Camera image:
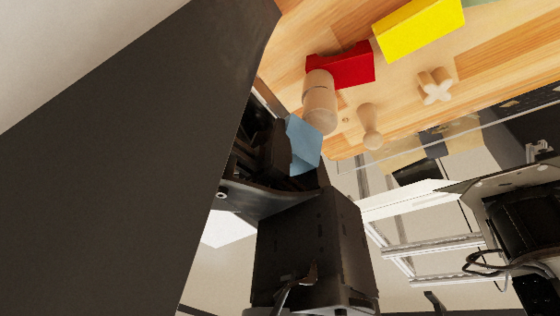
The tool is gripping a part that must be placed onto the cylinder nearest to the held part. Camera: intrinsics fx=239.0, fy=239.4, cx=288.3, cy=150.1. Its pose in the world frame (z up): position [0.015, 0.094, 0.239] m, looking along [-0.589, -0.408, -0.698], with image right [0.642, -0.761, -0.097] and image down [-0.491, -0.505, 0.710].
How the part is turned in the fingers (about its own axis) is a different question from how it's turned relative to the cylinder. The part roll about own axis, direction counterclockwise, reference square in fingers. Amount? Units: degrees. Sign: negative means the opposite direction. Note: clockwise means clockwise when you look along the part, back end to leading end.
10

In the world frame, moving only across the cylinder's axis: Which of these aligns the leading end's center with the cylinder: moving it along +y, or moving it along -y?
-y

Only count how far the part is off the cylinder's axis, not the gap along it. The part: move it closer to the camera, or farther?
Farther

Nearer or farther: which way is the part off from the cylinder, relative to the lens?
Nearer

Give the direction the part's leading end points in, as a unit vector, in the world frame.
[0.21, 0.03, -0.98]

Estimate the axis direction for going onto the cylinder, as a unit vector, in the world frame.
[0.00, 0.00, -1.00]

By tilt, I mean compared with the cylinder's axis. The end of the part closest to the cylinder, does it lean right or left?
It leans right.

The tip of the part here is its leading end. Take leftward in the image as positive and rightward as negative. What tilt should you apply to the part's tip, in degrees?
7°

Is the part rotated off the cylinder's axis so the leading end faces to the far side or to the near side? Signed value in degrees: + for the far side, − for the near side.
-11

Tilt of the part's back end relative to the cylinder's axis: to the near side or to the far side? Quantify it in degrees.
far side, 11°

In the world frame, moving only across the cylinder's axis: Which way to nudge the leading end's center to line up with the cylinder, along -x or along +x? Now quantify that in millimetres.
+x, 8.6 mm

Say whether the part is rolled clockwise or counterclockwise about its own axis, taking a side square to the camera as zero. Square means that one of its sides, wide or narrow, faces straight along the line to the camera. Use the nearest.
clockwise
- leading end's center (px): [295, 131]
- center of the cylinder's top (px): [319, 123]
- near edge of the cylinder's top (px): [321, 108]
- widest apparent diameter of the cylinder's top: 36 px
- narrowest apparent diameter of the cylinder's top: 28 px
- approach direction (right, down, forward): [0.10, -0.71, 0.70]
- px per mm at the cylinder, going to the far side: 1.0
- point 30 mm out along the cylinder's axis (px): [319, 150]
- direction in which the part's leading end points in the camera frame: [0.21, -0.81, 0.54]
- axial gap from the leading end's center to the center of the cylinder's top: 15.6 mm
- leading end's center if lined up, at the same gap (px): [319, 137]
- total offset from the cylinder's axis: 18.4 mm
